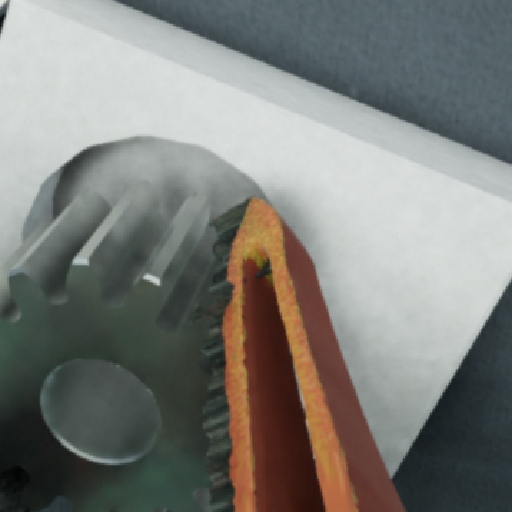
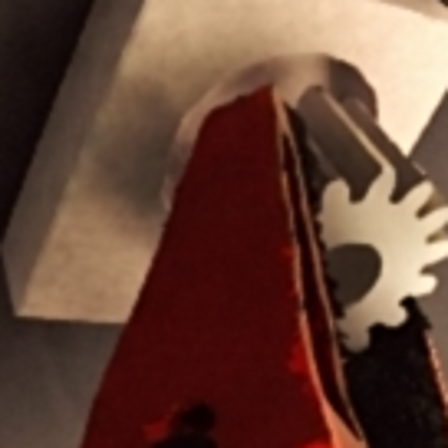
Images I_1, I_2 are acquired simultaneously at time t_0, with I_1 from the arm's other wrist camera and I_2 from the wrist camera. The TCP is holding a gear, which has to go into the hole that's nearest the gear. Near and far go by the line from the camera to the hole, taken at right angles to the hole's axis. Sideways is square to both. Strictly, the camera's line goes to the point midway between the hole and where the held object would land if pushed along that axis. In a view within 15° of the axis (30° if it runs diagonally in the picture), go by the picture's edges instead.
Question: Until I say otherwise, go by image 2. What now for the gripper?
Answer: Tilt the gear's back end 4 degrees away from the viewer, pivoting on its leading end. Move the gear 3.6 mm to the right. Then slide it straight in.
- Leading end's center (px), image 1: (155, 311)
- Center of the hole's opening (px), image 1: (155, 270)
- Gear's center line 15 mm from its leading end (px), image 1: (125, 366)
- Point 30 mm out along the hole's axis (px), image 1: (103, 372)
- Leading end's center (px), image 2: (275, 186)
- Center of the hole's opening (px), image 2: (277, 152)
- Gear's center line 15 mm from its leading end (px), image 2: (309, 239)
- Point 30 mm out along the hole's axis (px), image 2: (353, 263)
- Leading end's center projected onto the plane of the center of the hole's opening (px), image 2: (259, 162)
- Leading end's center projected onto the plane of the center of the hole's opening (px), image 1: (165, 290)

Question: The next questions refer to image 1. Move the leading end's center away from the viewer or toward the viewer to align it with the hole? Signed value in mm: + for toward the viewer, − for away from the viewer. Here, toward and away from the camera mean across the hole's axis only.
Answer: 2.4

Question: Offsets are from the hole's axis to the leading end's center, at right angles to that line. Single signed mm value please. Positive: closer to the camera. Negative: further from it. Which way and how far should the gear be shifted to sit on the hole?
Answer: 2.4

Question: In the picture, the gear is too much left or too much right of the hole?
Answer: Too much right
